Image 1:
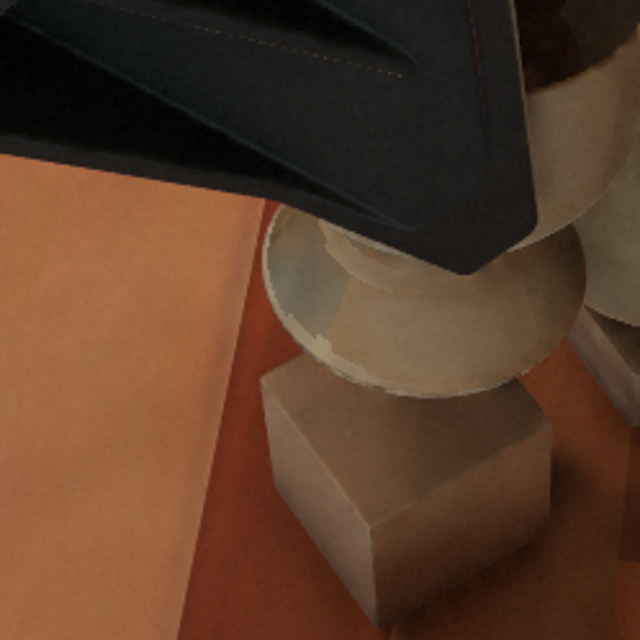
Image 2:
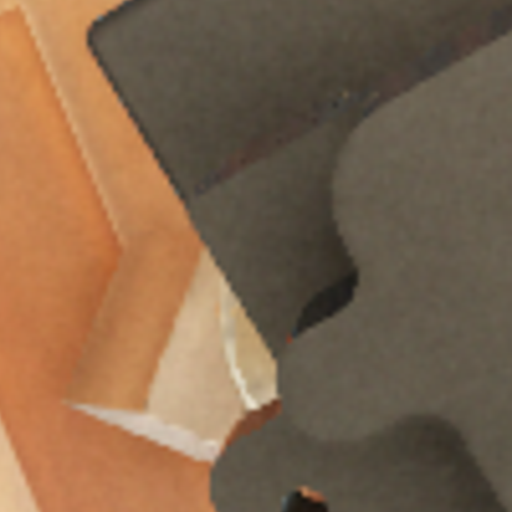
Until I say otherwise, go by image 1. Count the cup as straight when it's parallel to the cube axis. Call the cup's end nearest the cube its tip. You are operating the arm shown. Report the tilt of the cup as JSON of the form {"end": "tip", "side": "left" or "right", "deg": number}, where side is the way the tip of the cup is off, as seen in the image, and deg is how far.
{"end": "tip", "side": "left", "deg": 5.4}
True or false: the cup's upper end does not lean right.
false
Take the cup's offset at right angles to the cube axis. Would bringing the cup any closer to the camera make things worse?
No
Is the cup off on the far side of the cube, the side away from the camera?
Yes
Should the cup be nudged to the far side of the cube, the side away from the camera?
No
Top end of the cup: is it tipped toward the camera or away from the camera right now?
away
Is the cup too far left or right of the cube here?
right
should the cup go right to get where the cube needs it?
no
